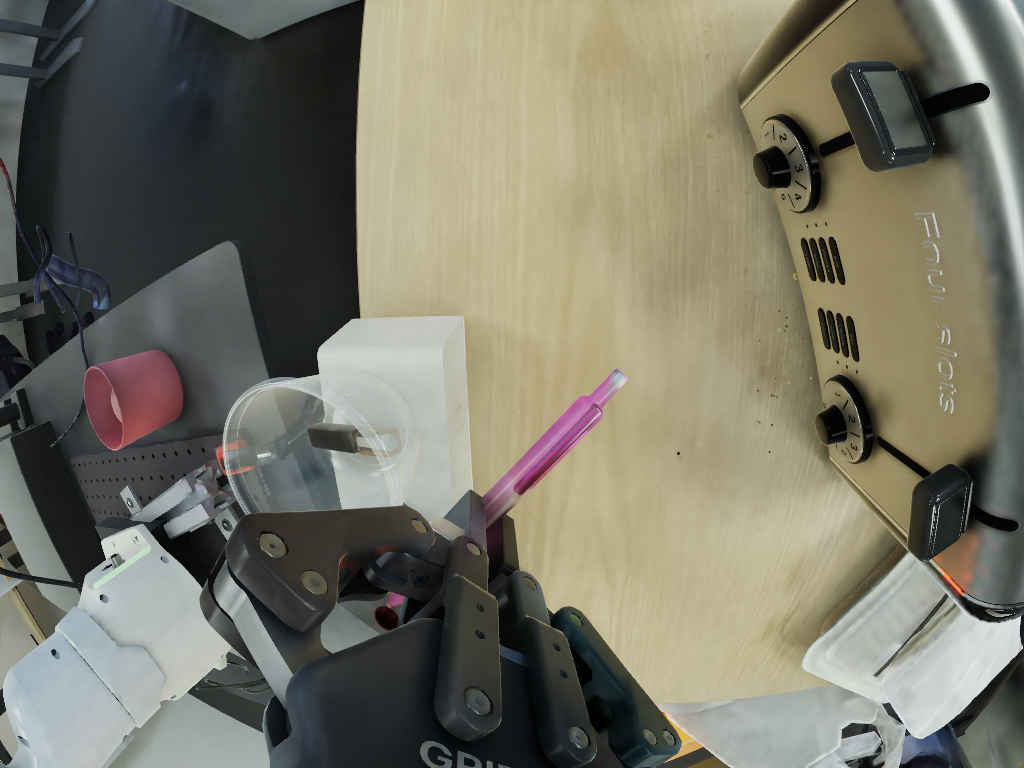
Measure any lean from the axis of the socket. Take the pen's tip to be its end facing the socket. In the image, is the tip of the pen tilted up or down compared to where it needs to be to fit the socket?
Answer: down

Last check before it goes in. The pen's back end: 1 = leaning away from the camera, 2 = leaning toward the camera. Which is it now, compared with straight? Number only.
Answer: 1

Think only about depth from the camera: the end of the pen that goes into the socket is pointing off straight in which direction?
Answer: Toward the camera

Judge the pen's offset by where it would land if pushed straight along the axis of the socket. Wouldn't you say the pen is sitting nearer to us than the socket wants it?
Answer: No

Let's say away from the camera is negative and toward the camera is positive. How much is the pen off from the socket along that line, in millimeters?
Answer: -3 mm

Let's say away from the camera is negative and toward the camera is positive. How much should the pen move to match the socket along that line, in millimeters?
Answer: +3 mm

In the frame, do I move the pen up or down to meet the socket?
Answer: down
